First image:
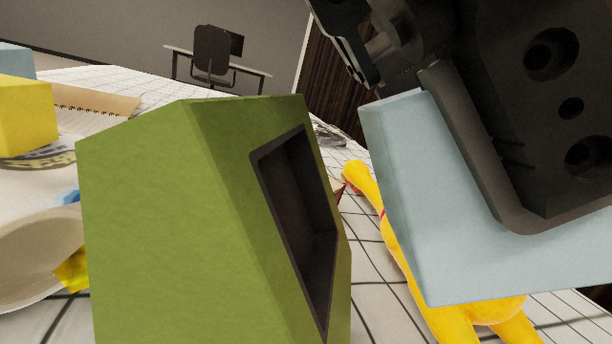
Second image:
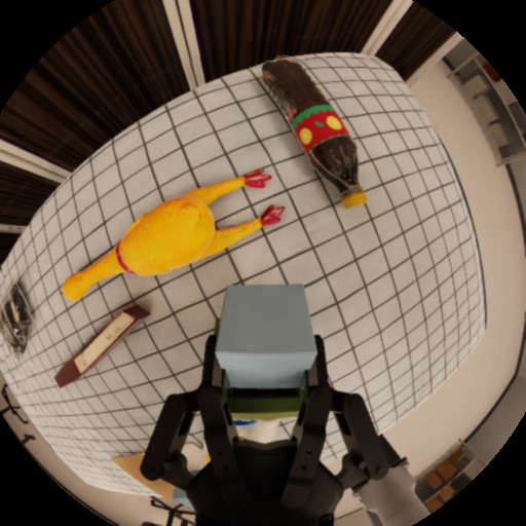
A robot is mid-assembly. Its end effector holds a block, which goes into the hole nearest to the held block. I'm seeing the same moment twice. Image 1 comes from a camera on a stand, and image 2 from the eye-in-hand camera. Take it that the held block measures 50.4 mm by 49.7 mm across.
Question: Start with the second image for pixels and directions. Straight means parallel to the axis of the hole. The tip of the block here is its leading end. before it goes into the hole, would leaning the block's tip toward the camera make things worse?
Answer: no
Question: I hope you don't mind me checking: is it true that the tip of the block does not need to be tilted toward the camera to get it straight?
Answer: No
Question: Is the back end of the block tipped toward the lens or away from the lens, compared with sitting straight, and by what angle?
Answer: Toward the lens, 2°
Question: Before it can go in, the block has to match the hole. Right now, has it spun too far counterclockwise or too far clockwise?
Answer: clockwise
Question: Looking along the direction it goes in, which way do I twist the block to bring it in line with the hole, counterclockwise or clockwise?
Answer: Twist it 2° counterclockwise.
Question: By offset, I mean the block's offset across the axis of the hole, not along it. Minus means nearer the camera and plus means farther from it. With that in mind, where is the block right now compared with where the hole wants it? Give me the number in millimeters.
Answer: -3.5 mm
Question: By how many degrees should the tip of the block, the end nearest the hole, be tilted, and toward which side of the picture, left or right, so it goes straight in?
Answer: 4° to the left
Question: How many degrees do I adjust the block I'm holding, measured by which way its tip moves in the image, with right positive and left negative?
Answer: -4°
